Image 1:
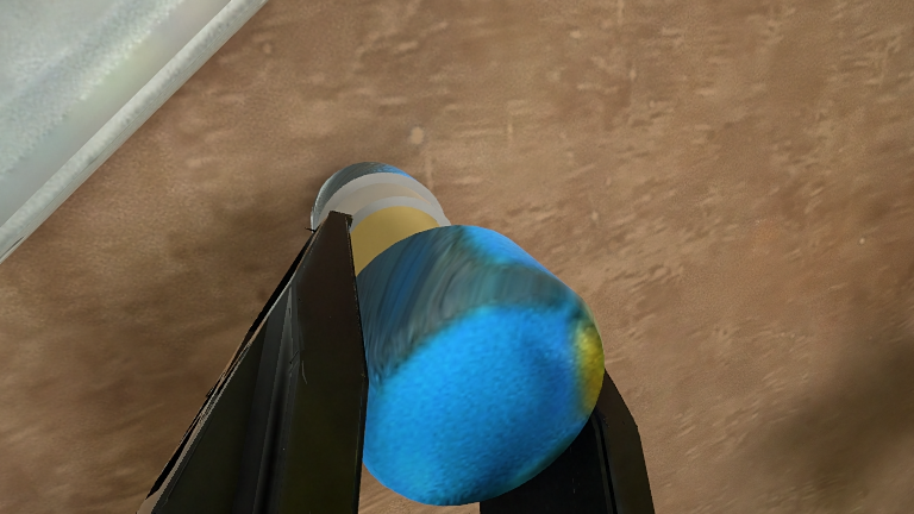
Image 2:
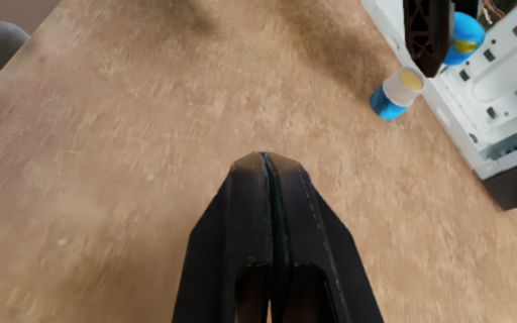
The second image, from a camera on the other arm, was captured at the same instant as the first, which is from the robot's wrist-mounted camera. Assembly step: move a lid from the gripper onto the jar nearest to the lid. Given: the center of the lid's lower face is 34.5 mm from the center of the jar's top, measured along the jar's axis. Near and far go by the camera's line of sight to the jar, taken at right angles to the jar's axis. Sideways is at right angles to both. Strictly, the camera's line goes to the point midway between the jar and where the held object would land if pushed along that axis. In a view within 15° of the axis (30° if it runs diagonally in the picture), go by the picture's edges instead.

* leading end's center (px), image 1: (441, 327)
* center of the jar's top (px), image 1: (398, 259)
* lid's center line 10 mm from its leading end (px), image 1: (467, 365)
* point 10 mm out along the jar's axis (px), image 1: (408, 275)
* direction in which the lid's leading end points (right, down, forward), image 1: [-0.37, -0.40, 0.84]
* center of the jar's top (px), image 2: (412, 79)
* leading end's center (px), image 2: (445, 48)
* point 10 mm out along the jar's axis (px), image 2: (420, 71)
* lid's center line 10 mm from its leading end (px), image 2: (454, 37)
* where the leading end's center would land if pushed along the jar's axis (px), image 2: (412, 78)
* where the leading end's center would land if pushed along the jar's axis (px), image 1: (395, 259)
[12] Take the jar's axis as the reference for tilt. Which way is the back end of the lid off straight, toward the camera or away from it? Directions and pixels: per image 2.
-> Toward the camera, by 7°.
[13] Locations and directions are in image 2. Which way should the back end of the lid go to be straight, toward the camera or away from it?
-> Away from the camera, by 7°.
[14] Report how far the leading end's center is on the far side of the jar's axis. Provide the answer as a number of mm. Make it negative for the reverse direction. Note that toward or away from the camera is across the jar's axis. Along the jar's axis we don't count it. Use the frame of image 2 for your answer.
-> 0.6
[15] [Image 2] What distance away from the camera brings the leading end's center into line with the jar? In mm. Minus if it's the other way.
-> -0.6
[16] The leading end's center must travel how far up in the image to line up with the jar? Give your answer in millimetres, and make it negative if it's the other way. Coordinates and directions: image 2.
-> -0.1
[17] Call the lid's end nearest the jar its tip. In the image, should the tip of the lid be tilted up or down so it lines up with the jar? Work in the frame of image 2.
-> up
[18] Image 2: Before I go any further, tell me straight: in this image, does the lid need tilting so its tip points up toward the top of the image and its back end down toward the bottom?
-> Yes
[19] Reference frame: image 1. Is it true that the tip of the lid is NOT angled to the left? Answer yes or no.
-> no
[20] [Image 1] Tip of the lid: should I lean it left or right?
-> Right.
